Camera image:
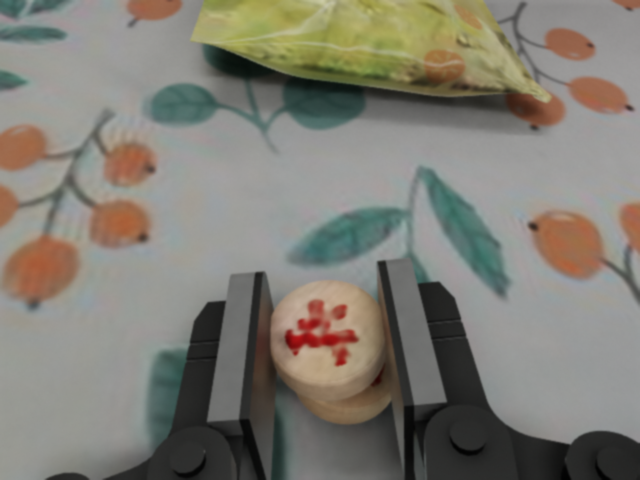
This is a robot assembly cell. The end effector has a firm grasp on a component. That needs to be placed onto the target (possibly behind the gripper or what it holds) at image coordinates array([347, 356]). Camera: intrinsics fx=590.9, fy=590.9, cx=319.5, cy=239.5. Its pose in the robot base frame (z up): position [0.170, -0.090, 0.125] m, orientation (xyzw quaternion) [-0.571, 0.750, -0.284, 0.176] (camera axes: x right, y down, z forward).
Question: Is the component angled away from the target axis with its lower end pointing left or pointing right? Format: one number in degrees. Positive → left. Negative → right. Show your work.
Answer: Lower end at (329, 349)
10 mm back along its center line: (326, 325)
If it were straight, that would be at (333, 325)
The difference has a component of 7.2 px left
At about 4.92 px/mm, that's 7.2 / 4.92 = 1.5 mm
Its rear end leans asin(1.5 / 10) = 9° that way, so its lower end points right
Final answer: -9
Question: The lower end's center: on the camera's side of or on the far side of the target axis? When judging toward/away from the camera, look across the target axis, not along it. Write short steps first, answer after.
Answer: Lower end at (329, 349), target at (347, 356)
Gap along the axis ≈ 4.1 mm
Pushed straight on, it lands at (328, 358)
Its miss has a component of 5.3 px towards the camera
Scale that way ≈ 4.04 px/mm
Offset = 5.3 / 4.04 = 1.3 mm
Final answer: camera's side
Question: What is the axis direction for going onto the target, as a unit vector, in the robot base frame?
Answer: [0.00, 0.00, -1.00]
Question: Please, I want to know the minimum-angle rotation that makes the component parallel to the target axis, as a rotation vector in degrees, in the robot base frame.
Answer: [8, -2, 0]
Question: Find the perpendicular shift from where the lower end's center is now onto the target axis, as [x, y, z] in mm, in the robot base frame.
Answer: [-0.7, -4.3, 0.0]
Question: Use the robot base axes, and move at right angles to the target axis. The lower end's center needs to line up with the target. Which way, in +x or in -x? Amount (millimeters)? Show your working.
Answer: Move right ≈ 4.1 mm, along [-0.45, -0.89, 0.00]
Move away from the camera ≈ 1.3 mm, along [0.89, -0.45, 0.00]
x: 4.1 × -0.45 + 1.3 × 0.89 = -0.7 mm
Final answer: -x, 0.7 mm
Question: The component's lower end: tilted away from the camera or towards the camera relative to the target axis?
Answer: away
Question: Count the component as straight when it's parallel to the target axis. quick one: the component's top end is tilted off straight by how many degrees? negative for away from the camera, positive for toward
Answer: +2°
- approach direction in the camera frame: [-0.06, 0.63, 0.78]
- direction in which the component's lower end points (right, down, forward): [0.09, 0.62, 0.78]
